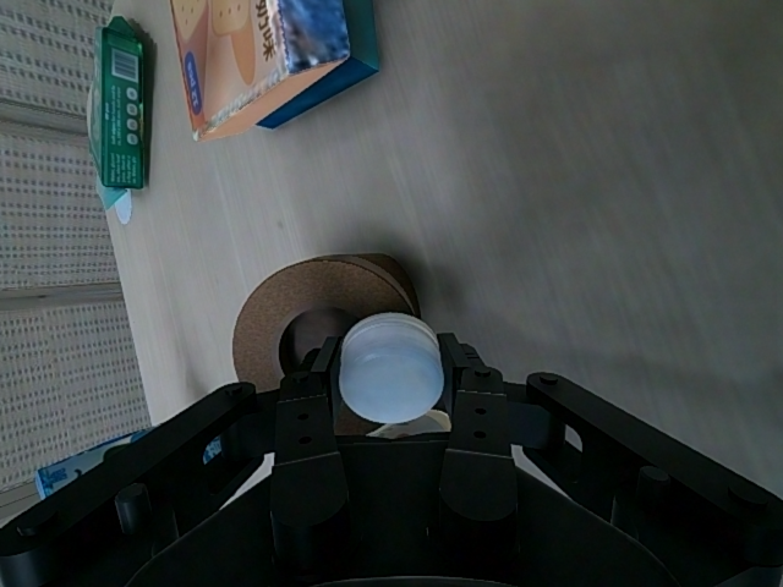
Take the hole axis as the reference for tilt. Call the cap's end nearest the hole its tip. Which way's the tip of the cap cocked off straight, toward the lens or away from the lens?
Toward
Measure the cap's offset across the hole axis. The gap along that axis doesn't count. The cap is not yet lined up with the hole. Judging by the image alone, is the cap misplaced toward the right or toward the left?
Toward the right
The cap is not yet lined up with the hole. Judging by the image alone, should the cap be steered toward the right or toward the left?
Toward the left
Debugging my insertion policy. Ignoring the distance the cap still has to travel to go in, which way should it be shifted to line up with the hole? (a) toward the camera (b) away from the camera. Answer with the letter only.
b
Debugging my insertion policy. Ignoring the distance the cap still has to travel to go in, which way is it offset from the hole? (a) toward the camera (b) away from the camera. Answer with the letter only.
a
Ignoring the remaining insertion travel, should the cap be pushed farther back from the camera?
Yes.
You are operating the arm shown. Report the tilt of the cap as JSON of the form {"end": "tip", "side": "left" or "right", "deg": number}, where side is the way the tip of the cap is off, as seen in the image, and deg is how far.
{"end": "tip", "side": "left", "deg": 6}
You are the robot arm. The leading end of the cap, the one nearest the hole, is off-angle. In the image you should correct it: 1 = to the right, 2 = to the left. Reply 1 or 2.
1
